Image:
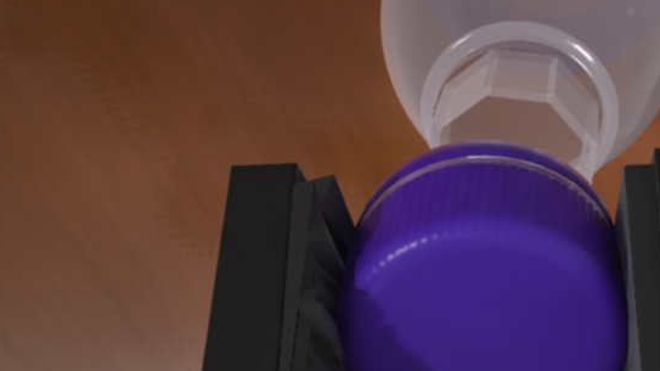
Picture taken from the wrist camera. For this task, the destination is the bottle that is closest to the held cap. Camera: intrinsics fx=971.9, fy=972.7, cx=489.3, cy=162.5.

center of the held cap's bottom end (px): (485, 253)
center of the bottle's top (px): (511, 164)
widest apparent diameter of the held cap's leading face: 262 px
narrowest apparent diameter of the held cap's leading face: 215 px
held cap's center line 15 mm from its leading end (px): (484, 339)
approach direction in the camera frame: [0.10, -0.49, 0.87]
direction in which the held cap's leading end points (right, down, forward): [0.00, -0.50, 0.87]

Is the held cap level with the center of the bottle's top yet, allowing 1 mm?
no
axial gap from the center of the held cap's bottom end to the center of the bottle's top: 27.6 mm
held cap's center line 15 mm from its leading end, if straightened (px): (470, 338)
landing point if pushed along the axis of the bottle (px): (505, 139)

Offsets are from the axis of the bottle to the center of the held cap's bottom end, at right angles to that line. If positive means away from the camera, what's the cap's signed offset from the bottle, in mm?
-3.7 mm

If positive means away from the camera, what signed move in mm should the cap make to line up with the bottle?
+3.7 mm

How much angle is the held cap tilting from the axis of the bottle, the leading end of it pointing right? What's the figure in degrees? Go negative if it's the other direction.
-5.2

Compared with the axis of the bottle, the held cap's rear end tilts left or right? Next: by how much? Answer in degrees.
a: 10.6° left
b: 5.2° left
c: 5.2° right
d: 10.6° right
c
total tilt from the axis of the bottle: 5.2°
